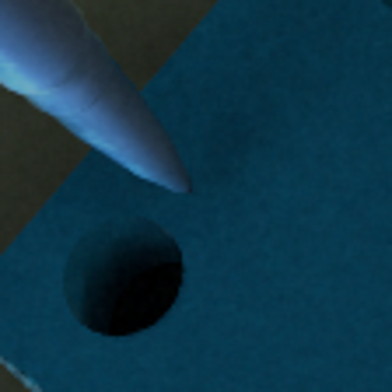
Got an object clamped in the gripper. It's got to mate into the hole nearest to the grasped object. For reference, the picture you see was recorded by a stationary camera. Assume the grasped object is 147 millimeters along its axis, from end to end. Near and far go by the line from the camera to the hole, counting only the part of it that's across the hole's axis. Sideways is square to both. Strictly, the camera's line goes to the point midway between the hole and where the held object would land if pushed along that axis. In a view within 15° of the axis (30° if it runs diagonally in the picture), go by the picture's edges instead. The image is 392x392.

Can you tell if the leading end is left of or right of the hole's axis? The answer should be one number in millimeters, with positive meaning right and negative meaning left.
+8.6
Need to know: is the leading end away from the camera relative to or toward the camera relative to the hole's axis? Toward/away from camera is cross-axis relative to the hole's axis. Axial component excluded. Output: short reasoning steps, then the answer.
Leading end at x=188, y=190, hole at x=123, y=275
Gap along the axis ≈ 1.3 mm
Pushed straight in, it lands at x=193, y=196
Its miss has a component of 7.3 px away from the camera
Scale that way ≈ 10.69 px/mm
Offset = 7.3 / 10.69 = 0.7 mm
So: away
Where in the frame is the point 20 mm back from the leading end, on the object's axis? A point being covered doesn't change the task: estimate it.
x=94, y=97
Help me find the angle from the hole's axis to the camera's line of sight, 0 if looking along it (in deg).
30
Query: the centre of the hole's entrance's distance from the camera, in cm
63.6 cm
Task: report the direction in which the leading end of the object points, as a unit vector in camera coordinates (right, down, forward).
[0.40, 0.37, 0.84]
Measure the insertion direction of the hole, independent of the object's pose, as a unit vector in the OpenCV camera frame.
[0.38, 0.37, 0.85]
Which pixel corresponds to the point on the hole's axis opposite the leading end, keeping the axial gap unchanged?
x=117, y=269
